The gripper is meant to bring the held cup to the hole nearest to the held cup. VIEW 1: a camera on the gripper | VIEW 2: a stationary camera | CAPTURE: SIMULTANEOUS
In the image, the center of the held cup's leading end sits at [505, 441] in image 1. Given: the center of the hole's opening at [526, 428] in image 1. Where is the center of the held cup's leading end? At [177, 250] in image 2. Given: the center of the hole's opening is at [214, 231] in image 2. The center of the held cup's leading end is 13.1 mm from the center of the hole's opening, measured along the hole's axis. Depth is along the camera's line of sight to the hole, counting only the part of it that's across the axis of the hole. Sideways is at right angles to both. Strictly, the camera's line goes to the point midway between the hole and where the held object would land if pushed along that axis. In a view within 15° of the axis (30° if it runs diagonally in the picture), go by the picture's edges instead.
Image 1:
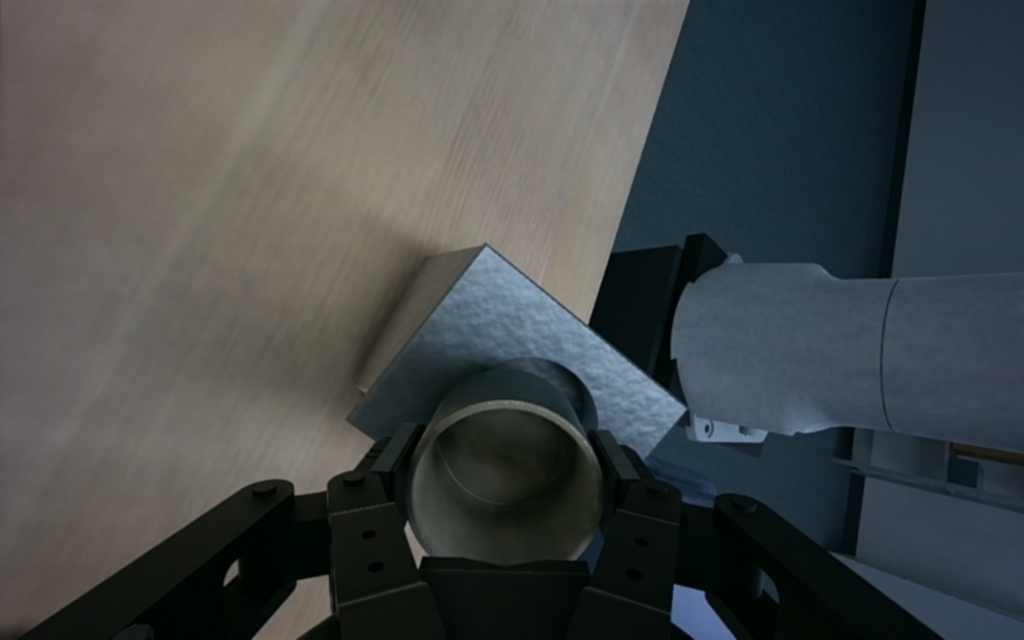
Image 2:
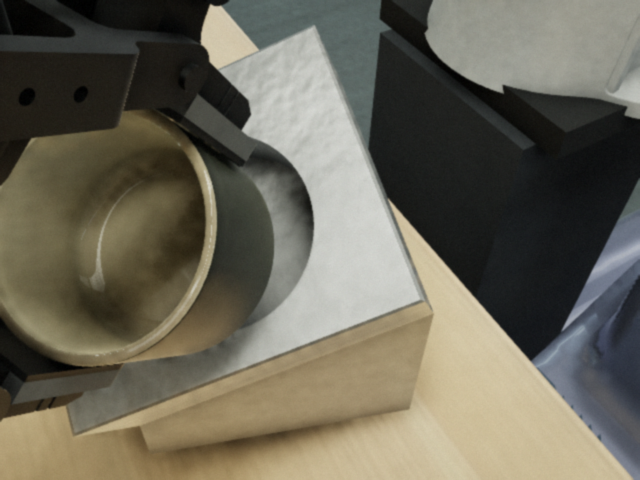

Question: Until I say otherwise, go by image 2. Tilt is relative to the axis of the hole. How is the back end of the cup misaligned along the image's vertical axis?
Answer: Tilted down
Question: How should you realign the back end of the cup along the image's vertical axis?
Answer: Tilt it up
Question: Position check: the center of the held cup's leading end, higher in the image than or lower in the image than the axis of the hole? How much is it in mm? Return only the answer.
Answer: 9.0 mm lower
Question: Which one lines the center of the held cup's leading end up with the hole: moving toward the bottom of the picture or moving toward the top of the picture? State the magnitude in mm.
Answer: 9.0 mm up
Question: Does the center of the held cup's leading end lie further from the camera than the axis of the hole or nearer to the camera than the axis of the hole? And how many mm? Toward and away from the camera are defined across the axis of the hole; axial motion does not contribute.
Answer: 1.4 mm further
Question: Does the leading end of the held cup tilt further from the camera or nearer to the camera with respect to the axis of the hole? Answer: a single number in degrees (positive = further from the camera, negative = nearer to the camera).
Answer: 0
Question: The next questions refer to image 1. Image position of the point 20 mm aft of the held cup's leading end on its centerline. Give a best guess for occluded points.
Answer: [504, 466]
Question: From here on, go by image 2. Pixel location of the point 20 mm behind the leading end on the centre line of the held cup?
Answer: [137, 240]
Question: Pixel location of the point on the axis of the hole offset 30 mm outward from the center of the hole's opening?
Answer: [168, 206]
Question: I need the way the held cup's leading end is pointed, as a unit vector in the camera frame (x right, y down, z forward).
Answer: [0.26, 0.13, 0.96]
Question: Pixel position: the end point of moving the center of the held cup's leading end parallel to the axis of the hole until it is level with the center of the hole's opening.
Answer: [196, 257]
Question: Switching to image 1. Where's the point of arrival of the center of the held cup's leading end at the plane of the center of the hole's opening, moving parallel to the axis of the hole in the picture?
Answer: [503, 427]
